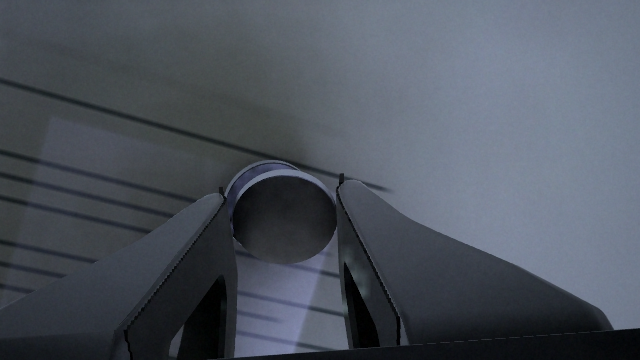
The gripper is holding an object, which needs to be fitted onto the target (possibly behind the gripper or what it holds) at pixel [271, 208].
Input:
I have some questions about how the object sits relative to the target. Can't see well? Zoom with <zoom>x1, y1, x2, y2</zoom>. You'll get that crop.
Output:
<zoom>160, 120, 360, 320</zoom>
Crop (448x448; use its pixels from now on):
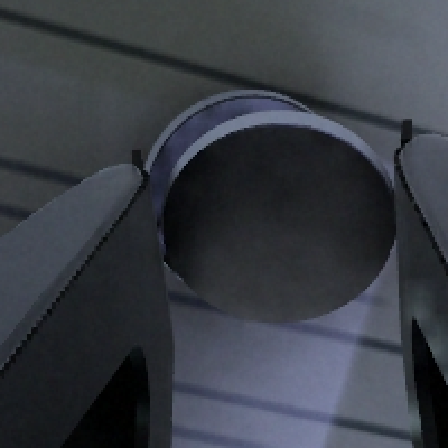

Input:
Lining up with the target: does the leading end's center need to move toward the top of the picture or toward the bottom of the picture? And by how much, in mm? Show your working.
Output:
Leading end at (279, 207), target at (249, 198)
Gap along the axis ≈ 12.3 mm
Pushed straight on, it lands at (249, 173)
Its miss has a component of 24.6 px toward the top of the picture
Scale that way ≈ 10.44 px/mm
Offset = 24.6 / 10.44 = 2.4 mm
=> down, 2.4 mm

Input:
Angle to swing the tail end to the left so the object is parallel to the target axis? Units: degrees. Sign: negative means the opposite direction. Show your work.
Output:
Leading end at (279, 207)
10 mm back along its center line: (281, 271)
If it were straight, that would be at (308, 239)
The difference has a component of 25.6 px to the left
At about 12.17 px/mm, that's 25.6 / 12.17 = 2.1 mm
Its tail end leans asin(2.1 / 10) = 12° that way, so its leading end points to the right
=> -12

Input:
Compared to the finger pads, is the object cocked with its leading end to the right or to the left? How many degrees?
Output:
0°

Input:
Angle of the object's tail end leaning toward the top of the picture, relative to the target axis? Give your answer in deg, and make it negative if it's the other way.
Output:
-15
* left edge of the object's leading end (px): (163, 203)
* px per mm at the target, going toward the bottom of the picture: 10.4
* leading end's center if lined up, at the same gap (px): (279, 234)
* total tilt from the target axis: 20°
